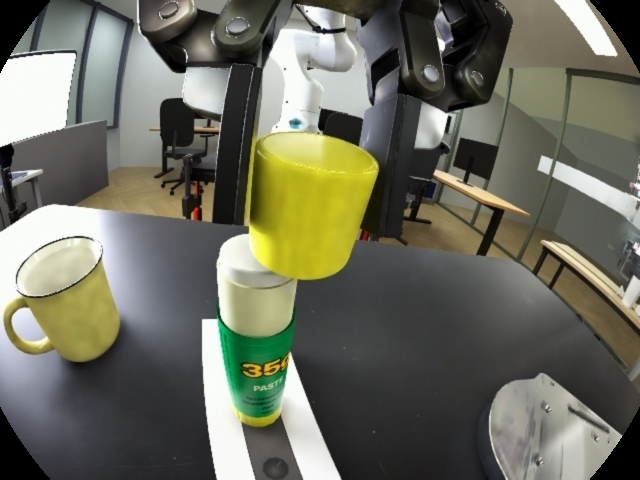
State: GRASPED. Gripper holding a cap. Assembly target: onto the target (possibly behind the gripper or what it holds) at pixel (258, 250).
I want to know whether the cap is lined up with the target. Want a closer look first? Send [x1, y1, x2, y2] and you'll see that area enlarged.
[160, 80, 460, 380]
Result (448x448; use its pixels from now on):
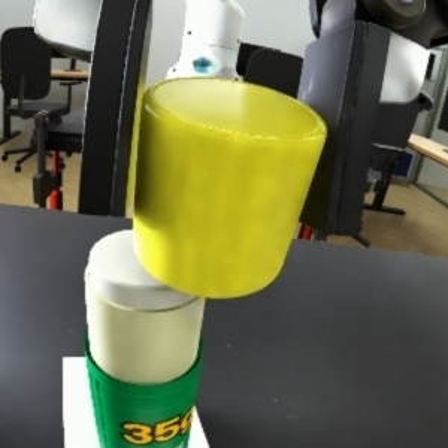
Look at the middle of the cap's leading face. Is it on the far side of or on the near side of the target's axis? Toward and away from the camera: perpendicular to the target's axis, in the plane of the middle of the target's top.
Near side
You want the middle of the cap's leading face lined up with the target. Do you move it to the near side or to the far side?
Far side
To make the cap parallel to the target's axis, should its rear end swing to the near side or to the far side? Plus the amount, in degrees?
Far side, 11.9°
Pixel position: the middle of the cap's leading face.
(209, 241)
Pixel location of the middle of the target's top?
(147, 253)
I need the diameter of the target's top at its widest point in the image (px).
117 px
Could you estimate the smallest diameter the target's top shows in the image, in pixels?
60 px
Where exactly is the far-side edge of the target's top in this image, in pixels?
(154, 228)
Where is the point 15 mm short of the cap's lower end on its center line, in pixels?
(222, 176)
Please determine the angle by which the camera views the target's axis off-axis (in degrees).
60.0°
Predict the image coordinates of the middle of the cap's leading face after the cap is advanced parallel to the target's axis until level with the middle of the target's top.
(205, 266)
